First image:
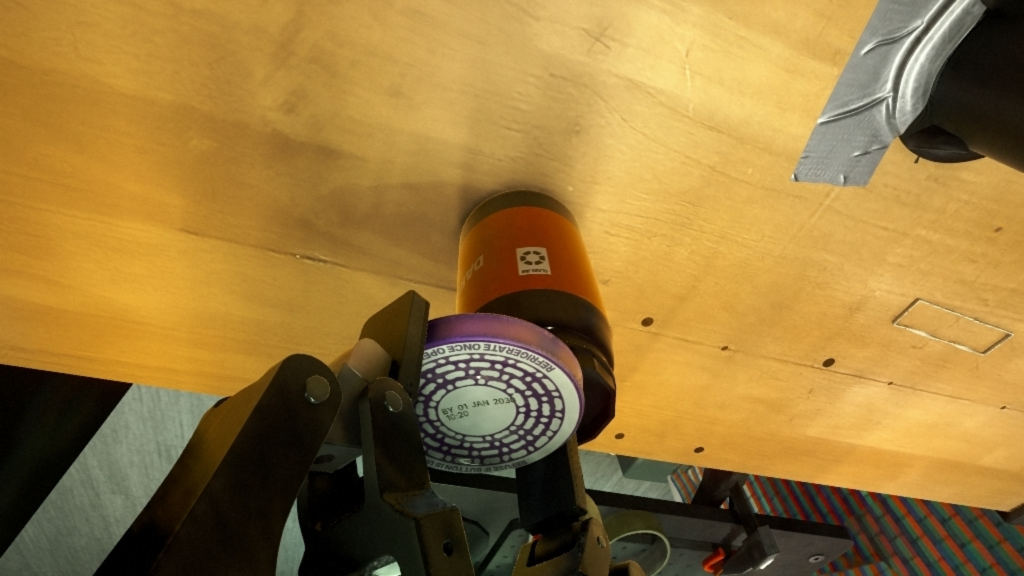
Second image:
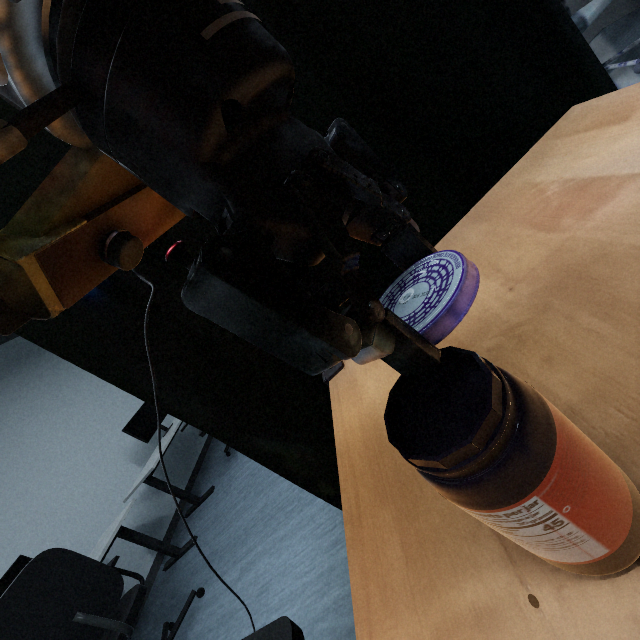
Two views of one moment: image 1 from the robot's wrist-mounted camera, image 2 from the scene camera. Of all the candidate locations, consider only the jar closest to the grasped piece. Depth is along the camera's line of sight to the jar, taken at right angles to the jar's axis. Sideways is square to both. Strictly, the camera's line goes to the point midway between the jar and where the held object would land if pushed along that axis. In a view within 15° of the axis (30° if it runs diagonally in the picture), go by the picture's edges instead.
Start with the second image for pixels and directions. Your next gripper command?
Move the grasped piece 32 mm down in the image and 30 mm closer to the camera. Then guide it straight on.
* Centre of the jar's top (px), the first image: [542, 412]
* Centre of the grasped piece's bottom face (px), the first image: [477, 390]
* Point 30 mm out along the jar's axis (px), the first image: [551, 482]
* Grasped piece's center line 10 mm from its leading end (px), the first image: [477, 416]
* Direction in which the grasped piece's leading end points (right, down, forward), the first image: [-0.04, -0.62, 0.78]
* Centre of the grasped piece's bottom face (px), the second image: [420, 308]
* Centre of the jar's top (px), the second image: [430, 397]
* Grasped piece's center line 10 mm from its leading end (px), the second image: [408, 297]
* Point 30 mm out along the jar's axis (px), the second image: [387, 364]
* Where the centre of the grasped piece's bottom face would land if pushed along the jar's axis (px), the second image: [442, 327]
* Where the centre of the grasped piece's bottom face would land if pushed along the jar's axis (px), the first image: [477, 349]
